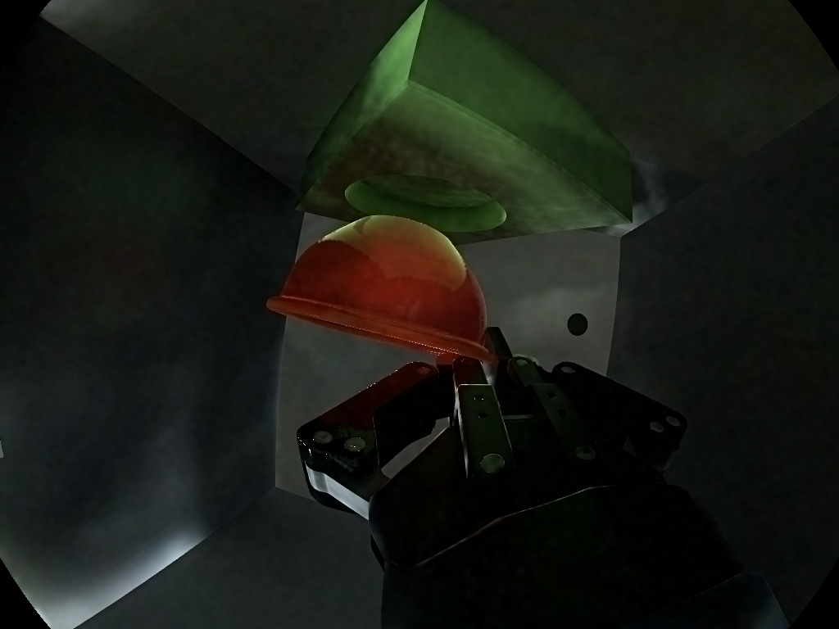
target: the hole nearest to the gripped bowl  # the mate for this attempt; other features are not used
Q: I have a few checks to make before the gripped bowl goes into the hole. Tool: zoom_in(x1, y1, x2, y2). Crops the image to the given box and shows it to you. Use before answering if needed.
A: zoom_in(260, 80, 590, 410)
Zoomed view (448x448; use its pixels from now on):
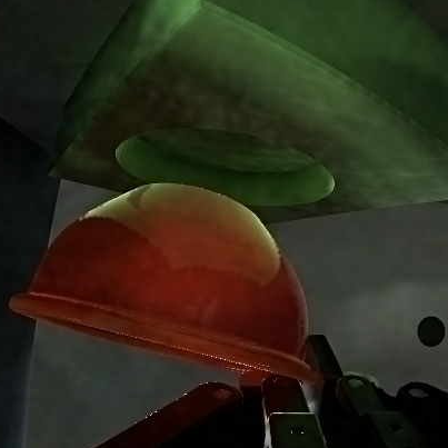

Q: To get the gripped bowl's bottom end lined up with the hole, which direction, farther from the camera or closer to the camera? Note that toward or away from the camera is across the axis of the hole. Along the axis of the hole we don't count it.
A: Closer

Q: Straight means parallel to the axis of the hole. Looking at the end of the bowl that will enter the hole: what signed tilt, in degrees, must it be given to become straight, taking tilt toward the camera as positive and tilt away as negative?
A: 7°

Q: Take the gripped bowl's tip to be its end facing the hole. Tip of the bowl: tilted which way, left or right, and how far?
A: 5° to the right

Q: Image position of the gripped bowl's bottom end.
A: [196, 212]

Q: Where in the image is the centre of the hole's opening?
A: [224, 174]

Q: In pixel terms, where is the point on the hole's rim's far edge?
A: [217, 201]

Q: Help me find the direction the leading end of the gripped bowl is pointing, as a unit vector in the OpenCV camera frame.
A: [0.23, -0.96, 0.13]

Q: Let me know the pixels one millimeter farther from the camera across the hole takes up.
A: 0.8

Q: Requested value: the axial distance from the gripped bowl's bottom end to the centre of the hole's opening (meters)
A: 0.015 m

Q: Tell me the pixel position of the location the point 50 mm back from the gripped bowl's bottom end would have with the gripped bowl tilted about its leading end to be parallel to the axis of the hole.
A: [175, 346]

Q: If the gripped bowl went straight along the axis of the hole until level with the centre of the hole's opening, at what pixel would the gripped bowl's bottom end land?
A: [202, 174]
